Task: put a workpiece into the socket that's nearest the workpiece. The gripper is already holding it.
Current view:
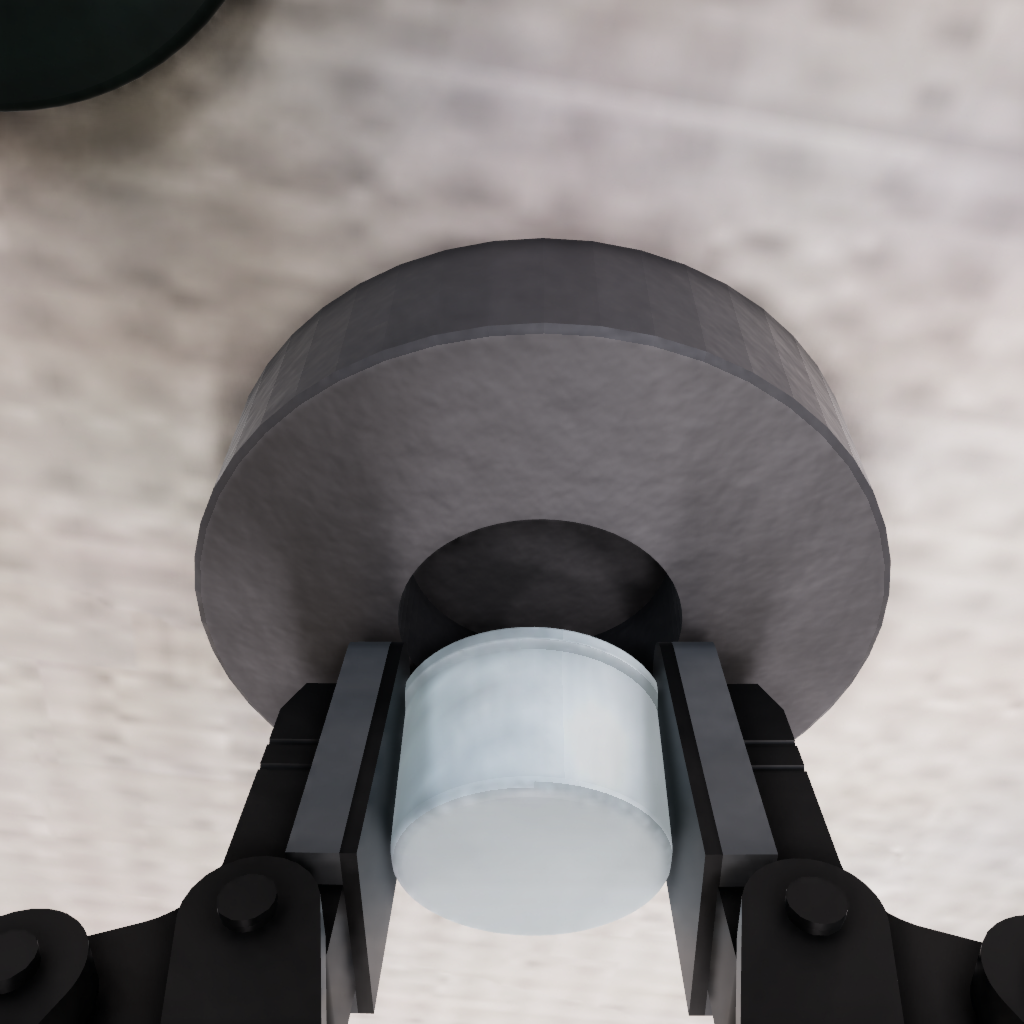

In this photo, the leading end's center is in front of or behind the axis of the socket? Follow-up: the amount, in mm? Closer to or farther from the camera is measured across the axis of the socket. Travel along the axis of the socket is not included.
12.2 mm behind
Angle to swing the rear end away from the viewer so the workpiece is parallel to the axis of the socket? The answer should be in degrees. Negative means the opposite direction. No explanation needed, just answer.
0
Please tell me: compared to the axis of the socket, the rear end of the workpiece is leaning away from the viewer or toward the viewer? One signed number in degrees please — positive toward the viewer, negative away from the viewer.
0
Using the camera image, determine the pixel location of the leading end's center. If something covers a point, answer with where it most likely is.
[531, 716]
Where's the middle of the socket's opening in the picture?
[539, 626]
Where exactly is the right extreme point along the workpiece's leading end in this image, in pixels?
[664, 716]
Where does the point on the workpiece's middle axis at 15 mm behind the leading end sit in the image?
[531, 819]
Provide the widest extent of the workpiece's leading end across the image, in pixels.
266
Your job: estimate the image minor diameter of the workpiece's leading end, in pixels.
167
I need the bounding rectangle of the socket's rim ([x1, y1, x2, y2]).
[398, 519, 681, 716]
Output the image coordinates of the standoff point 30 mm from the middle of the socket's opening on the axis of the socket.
[540, 843]
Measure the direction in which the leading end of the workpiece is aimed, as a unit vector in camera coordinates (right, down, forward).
[0.02, -0.65, 0.76]
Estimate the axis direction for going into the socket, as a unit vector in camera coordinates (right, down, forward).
[0.02, -0.65, 0.76]
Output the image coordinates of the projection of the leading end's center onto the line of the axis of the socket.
[539, 652]
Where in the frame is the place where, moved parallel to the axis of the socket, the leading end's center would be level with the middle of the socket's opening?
[531, 690]
